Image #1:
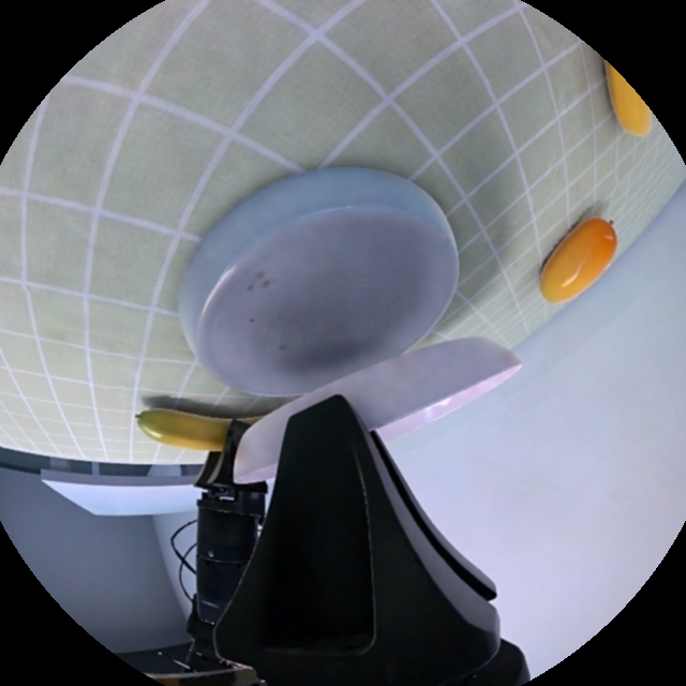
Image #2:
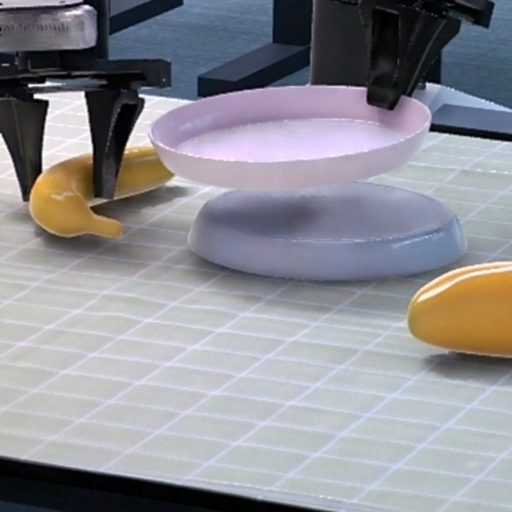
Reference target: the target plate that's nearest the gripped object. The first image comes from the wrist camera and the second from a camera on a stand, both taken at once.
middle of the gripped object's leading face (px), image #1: (371, 406)
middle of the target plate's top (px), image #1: (340, 334)
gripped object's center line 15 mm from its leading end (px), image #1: (380, 427)
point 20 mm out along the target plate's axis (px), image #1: (352, 362)
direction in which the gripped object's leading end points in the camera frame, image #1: [-0.34, -0.84, 0.42]
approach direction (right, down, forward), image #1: [-0.34, -0.80, 0.49]
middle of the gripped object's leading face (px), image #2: (292, 155)
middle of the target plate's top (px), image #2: (328, 209)
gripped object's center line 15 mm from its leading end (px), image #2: (290, 133)
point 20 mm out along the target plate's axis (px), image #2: (329, 179)
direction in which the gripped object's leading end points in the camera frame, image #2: [0.04, 0.95, 0.30]
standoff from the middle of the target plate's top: 40.3 mm
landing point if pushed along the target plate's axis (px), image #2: (290, 215)
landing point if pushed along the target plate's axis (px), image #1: (349, 354)

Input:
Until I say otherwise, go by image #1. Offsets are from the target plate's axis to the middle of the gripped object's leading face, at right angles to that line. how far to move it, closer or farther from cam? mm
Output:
closer, 29.8 mm

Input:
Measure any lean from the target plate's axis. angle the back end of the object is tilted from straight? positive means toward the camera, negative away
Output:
-4°

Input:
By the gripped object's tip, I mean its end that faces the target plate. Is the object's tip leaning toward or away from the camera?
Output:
It's leaning toward the camera.
